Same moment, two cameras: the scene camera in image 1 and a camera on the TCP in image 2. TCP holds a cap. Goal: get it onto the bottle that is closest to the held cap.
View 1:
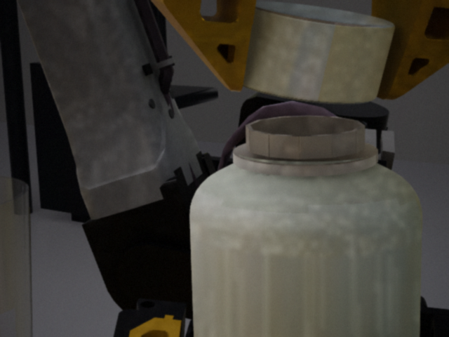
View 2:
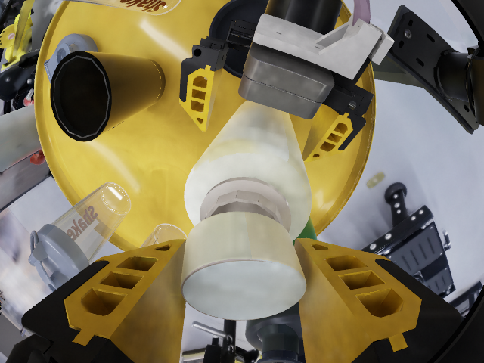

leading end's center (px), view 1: (303,89)
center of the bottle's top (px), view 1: (303,125)
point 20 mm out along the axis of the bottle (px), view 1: (303,59)
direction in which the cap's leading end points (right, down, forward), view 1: [-0.14, 0.95, 0.27]
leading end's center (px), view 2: (238,248)
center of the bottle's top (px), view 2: (241,232)
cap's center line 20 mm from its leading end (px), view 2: (239,289)
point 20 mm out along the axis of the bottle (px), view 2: (235,264)
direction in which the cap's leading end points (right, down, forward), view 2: [-0.03, -0.53, 0.85]
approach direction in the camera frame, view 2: [0.12, -0.45, 0.88]
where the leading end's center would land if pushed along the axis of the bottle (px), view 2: (241,232)
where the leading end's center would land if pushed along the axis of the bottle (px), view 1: (303,125)
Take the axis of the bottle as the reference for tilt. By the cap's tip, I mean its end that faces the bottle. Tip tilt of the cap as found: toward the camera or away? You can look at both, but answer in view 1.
As found, the tip is tilted 2.2° away from the camera.
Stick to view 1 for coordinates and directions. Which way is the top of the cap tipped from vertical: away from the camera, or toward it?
toward
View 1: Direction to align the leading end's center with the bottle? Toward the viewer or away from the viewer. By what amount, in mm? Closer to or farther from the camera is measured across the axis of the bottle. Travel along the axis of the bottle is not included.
toward, 0.3 mm
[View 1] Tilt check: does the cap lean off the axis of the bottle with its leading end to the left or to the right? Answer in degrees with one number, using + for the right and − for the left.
-9.7
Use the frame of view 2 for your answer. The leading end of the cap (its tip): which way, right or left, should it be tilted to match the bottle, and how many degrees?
Right, 9.3°
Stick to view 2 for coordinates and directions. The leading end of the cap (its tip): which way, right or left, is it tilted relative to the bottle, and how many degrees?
Left, 9.3°
